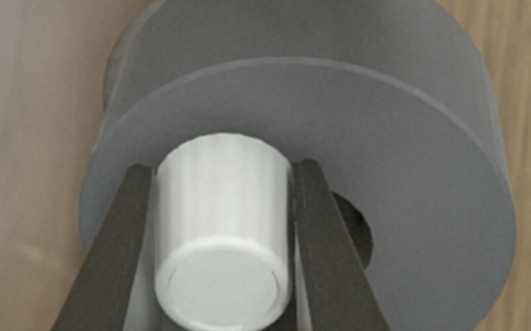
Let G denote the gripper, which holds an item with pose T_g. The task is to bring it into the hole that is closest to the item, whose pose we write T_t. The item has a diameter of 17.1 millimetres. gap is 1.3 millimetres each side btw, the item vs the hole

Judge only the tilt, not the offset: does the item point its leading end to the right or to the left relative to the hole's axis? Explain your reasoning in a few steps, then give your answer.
Leading end at (225, 189)
10 mm back along its center line: (224, 246)
If it were straight, that would be at (216, 245)
The difference has a component of 7.9 px to the right
At about 9.01 px/mm, that's 7.9 / 9.01 = 0.9 mm
Its tail end leans asin(0.9 / 10) = 5° that way, so its leading end points to the left
Answer: Left

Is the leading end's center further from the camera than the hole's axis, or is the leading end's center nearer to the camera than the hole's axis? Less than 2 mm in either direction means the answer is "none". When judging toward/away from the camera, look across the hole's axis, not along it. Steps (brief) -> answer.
Leading end at (225, 189), hole at (292, 244)
Gap along the axis ≈ 2.0 mm
Pushed straight in, it lands at (227, 178)
Its miss has a component of 57.0 px nearer to the camera
Scale that way ≈ 6.28 px/mm
Offset = 57.0 / 6.28 = 9.1 mm
Answer: Nearer

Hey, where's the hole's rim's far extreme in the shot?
(284, 301)

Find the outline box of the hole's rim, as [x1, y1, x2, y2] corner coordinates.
[213, 181, 373, 302]

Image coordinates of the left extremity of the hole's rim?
(213, 234)

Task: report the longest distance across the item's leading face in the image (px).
145

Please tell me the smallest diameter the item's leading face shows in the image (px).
112

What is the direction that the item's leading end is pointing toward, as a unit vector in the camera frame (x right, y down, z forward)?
[0.01, -0.56, 0.83]
